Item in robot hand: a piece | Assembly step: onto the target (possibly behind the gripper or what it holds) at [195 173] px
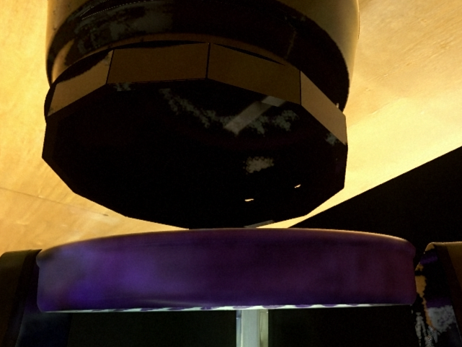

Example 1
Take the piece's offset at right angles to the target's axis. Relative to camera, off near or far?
Far
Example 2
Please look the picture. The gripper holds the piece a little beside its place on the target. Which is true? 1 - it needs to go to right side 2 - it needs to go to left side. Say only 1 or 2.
2
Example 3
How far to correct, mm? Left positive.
7.0 mm
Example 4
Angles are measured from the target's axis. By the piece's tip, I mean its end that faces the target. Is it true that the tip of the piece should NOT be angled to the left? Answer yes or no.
yes
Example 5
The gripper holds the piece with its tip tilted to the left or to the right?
The tip is tilted to the left.
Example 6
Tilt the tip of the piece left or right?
Right
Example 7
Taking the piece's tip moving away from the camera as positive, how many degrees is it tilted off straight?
-13°
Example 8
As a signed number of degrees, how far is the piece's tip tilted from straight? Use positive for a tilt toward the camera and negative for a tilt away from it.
+13°
